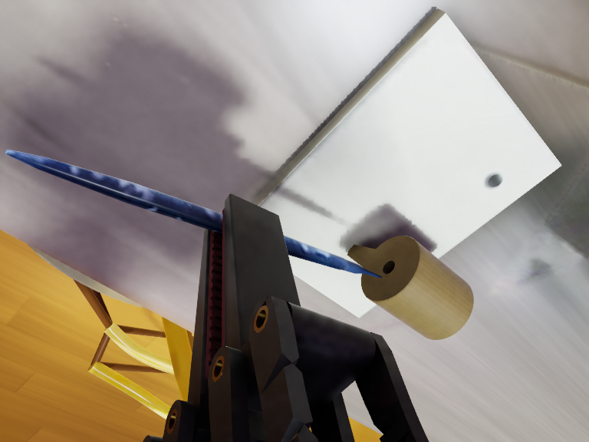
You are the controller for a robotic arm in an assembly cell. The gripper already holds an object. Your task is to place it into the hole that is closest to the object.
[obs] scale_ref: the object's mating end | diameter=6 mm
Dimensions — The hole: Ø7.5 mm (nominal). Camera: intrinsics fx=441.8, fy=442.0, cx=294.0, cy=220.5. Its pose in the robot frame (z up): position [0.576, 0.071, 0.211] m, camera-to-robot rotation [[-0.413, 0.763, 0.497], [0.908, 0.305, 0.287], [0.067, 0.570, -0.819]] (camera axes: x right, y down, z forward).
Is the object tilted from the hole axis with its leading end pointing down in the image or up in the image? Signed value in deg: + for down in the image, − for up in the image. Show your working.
Leading end at [381, 277]
50 mm back along its center line: [300, 250]
If it were straight, that would be at [308, 224]
The difference has a component of 25.1 px down in the image
At about 2.28 px/mm, that's 25.1 / 2.28 = 11.0 mm
Its back end leans asin(11.0 / 50) = 13° that way, so its leading end points up in the image
Answer: -13

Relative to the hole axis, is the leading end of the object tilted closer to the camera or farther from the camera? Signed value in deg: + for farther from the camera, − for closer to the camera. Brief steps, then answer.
If it were straight, the object would be seen about 52° from end-on
It's seen about 46° from end-on
Its back end leans 52 - 46 = 6° closer to the camera, so its leading end points farther from the camera
Answer: 6

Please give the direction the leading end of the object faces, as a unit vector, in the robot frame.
[0.15, 0.97, -0.20]

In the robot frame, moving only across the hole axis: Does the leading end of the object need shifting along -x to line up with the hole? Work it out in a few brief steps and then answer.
Move down in the image ≈ -6.1 mm, along [0.87, -0.29, 0.40]
Move farther from the camera ≈ 3.0 mm, along [0.38, -0.12, -0.92]
x: -6.1 × 0.87 + 3.0 × 0.38 = -4.2 mm
Answer: yes

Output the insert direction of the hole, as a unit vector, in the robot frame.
[0.31, 0.95, 0.00]

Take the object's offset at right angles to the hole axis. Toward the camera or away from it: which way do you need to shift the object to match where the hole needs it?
Away
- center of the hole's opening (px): [388, 267]
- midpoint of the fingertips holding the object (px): [242, 229]
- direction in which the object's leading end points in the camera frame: [0.80, 0.30, 0.52]
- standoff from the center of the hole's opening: 2.3 mm
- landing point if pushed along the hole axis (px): [384, 279]
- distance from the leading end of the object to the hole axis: 6.8 mm
